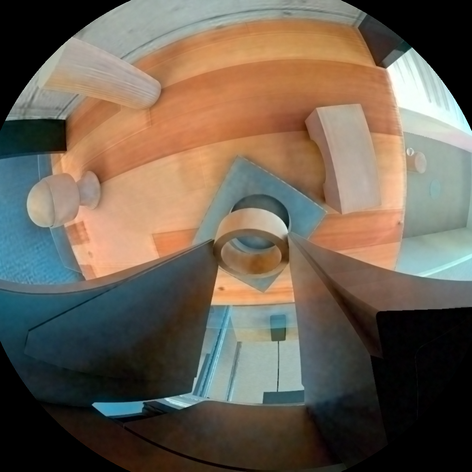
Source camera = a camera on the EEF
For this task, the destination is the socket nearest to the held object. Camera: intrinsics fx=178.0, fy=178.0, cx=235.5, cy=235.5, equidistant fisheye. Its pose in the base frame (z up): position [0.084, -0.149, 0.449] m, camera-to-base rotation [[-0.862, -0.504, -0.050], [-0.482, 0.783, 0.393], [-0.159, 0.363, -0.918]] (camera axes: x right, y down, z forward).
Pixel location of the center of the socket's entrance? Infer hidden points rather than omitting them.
x=258, y=226
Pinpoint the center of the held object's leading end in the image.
x=252, y=236
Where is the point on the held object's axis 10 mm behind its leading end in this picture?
x=251, y=250
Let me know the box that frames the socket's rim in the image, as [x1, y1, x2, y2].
[227, 193, 291, 255]
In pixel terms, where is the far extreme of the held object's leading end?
x=248, y=258
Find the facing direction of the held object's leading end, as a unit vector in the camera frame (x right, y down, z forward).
[0.13, -0.70, 0.70]
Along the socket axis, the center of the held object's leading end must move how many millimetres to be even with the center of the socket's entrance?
13 mm
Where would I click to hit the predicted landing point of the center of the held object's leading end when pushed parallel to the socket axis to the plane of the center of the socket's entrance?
x=254, y=229
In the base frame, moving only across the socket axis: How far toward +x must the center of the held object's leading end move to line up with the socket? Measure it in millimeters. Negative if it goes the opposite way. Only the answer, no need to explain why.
-1
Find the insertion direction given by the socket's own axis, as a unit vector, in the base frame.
[0.00, 0.00, -1.00]
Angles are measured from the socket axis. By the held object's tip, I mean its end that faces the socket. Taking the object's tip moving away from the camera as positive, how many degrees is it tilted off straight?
-23°
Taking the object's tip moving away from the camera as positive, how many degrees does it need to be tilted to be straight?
23°
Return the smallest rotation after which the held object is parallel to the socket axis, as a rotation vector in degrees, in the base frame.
[20, 12, 0]
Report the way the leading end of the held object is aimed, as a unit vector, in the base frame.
[0.21, -0.33, -0.92]
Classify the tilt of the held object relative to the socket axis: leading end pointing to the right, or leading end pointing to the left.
left
